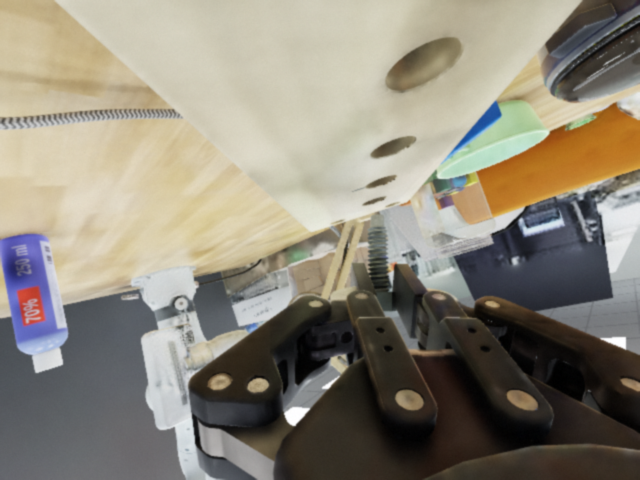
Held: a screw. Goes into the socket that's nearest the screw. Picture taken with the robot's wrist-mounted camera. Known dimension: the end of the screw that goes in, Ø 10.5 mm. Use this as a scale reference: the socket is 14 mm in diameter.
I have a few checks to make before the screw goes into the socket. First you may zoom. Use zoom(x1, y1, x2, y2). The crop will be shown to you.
zoom(320, 170, 450, 300)
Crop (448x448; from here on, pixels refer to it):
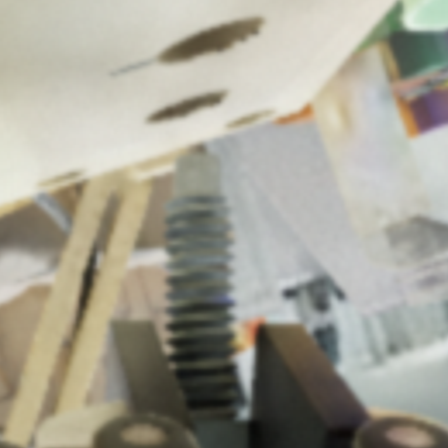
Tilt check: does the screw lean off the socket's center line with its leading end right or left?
Right
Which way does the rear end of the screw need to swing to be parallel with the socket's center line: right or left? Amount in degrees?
Right, 16°
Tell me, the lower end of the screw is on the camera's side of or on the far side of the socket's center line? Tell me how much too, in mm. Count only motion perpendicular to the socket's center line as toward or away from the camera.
Unclear from this view: probably between 12.0 mm to the camera's side and 2.0 mm to the far side. A closer look or another angle would help.
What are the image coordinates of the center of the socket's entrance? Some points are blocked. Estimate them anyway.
(187, 107)
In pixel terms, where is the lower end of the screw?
(197, 157)
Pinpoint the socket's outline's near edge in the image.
(185, 100)
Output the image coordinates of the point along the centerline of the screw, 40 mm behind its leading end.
(202, 410)
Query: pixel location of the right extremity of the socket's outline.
(230, 93)
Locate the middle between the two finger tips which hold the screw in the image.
(200, 381)
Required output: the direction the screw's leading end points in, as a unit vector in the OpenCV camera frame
[0.01, -0.99, 0.17]
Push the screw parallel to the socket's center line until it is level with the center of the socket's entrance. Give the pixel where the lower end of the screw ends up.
(181, 109)
